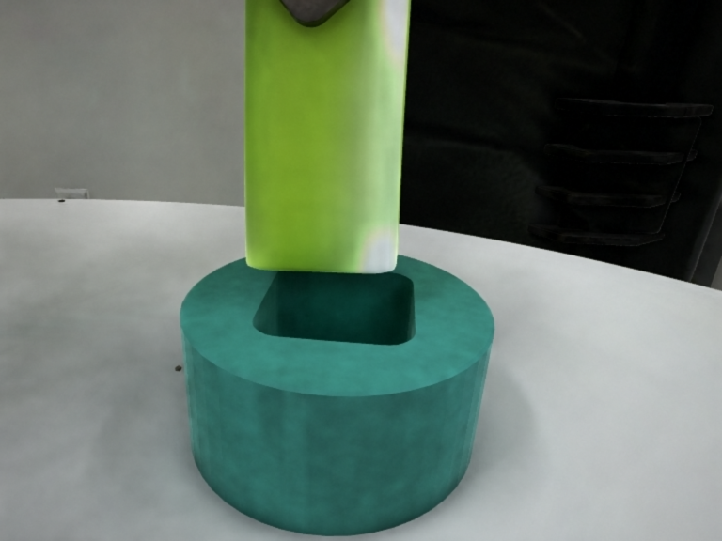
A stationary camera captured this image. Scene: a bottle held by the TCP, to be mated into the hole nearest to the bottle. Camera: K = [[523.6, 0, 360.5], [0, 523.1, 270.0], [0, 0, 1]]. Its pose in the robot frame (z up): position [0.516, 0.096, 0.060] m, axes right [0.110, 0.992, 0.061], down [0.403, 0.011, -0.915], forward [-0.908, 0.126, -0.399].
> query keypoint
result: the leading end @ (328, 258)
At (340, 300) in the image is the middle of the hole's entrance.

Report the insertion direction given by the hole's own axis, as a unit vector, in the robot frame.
[0.00, 0.00, -1.00]
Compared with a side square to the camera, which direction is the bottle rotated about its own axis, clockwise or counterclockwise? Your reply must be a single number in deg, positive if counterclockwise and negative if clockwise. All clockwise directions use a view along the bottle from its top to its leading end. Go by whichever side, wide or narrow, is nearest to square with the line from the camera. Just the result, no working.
-8
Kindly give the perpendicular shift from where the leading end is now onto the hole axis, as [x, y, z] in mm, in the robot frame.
[12.1, 2.5, 0.0]
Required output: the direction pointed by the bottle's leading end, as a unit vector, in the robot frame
[0.21, 0.01, -0.98]
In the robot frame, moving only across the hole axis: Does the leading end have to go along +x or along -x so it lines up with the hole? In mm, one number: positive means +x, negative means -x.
12.1
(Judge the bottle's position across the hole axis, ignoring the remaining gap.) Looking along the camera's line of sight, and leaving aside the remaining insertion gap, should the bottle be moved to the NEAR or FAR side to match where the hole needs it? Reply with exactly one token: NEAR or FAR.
NEAR
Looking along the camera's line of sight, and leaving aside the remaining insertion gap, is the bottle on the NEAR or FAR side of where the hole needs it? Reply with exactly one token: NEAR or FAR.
FAR
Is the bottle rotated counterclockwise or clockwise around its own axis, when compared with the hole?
clockwise
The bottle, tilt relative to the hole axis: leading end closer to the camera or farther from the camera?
closer
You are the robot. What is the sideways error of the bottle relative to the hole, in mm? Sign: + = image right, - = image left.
-3.5 mm
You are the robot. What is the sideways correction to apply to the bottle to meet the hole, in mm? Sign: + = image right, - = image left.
+3.5 mm
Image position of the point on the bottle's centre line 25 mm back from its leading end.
(329, 163)
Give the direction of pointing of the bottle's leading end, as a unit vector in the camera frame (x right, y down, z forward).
[-0.02, 0.98, 0.20]
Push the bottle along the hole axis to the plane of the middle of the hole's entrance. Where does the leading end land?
(327, 279)
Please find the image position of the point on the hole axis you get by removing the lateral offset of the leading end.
(341, 276)
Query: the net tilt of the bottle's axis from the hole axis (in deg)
12
